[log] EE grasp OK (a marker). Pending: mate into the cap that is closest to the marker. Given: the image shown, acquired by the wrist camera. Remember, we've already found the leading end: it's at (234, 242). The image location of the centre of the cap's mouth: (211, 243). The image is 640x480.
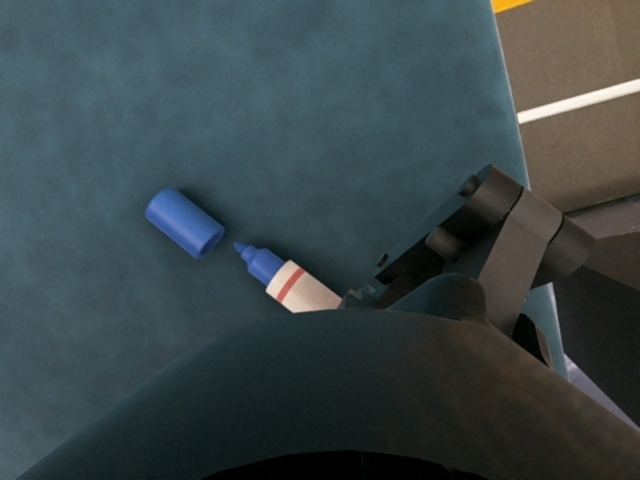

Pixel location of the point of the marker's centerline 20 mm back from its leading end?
(268, 268)
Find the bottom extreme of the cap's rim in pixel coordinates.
(201, 255)
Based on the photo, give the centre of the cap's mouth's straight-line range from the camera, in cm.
18.7 cm
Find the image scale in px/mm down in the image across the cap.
2.2
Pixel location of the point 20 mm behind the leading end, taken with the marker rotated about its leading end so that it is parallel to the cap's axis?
(268, 269)
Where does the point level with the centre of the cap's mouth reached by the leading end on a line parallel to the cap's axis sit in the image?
(220, 231)
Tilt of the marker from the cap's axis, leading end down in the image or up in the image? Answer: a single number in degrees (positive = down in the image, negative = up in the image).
1
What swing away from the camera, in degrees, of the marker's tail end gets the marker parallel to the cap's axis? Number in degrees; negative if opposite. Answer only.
7
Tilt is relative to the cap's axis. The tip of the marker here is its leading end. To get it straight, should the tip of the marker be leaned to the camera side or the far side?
Lean it 7° to the camera side.
